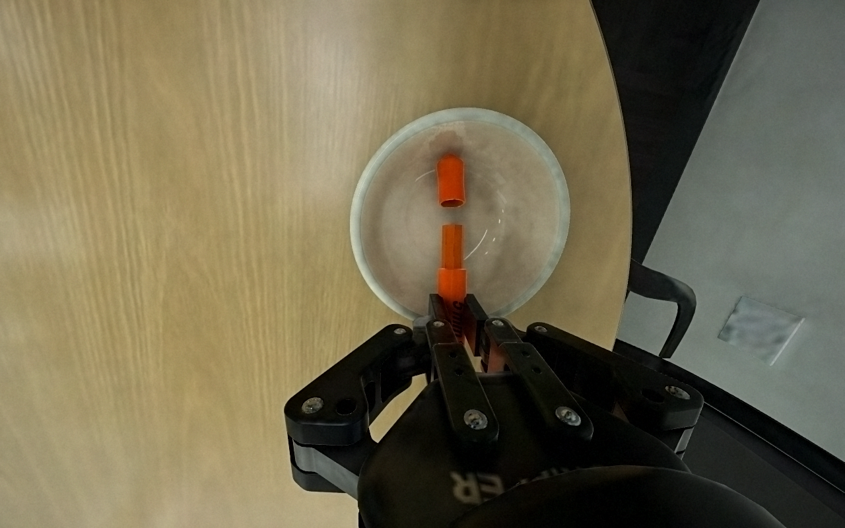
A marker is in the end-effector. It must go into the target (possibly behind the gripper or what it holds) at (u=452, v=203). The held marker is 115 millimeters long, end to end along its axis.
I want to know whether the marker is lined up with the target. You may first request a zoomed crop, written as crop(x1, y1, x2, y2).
crop(360, 150, 490, 280)
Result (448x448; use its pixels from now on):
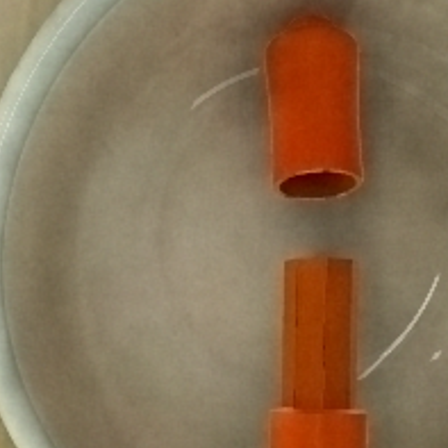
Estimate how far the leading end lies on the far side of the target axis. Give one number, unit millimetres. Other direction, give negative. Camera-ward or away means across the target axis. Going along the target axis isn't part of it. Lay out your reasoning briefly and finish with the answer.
Leading end at [321, 261], target at [317, 185]
Gap along the axis ≈ 17.7 mm
Pushed straight in, it lands at [317, 167]
Its miss has a component of 18.3 px nearer to the camera
Scale that way ≈ 1.85 px/mm
Offset = 18.3 / 1.85 = 9.9 mm
Answer: -9.9
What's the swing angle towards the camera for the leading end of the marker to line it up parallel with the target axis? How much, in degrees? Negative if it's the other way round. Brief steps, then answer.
If it were straight, the marker would be seen about 75° from end-on
It's seen about 84° from end-on
Its back end leans 84 - 75 = 9° further from the camera, so its leading end points nearer to the camera
Answer: -9
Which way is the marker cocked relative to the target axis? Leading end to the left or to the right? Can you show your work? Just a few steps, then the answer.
Leading end at [321, 261]
30 mm back along its center line: [318, 427]
If it were straight, that would be at [329, 426]
The difference has a component of 11.3 px to the left
At about 5.61 px/mm, that's 11.3 / 5.61 = 2.0 mm
Its back end leans asin(2.0 / 30) = 4° that way, so its leading end points to the right
Answer: right
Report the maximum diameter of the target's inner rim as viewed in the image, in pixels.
78
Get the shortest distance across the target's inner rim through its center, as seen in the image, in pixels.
26
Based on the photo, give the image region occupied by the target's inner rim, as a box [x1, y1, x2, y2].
[279, 171, 356, 198]
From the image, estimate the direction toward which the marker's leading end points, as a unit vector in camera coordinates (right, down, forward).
[0.01, -1.00, -0.05]
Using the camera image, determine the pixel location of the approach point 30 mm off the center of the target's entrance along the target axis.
[325, 338]
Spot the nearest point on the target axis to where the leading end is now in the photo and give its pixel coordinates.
[322, 274]
